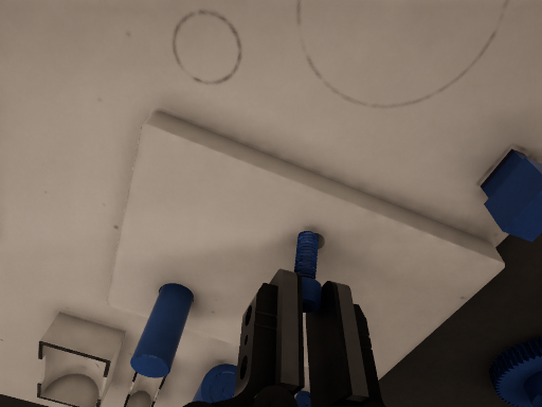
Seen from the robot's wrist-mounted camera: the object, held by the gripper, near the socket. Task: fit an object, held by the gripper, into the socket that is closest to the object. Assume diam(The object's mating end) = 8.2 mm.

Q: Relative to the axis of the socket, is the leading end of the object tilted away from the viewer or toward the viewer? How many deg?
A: 17 degrees toward

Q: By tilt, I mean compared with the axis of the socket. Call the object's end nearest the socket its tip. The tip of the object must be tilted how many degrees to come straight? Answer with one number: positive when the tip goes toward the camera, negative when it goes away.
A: -17°

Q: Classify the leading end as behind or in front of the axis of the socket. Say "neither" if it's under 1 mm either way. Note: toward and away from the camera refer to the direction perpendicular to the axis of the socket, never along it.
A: in front

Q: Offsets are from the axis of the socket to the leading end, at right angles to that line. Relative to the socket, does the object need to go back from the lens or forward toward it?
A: Back from the lens, 6 mm.

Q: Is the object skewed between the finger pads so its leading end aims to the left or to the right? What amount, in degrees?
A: 3 degrees right

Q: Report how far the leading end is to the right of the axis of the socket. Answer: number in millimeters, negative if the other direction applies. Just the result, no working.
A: -2

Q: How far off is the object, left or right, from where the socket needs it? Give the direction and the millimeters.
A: 2 mm left

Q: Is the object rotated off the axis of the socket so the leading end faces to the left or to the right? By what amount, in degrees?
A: 5 degrees right

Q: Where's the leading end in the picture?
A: (308, 236)

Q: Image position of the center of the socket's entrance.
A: (313, 241)

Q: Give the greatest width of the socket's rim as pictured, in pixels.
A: 22

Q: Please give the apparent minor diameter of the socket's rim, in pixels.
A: 17

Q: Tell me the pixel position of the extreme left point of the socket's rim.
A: (302, 241)

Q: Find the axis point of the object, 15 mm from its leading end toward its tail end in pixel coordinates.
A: (305, 270)

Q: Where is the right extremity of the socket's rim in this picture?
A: (324, 241)

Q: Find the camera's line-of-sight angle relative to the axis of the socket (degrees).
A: 41

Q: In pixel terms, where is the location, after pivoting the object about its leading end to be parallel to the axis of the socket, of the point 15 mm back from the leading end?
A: (308, 263)

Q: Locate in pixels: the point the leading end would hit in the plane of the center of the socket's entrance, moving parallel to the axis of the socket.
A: (308, 231)
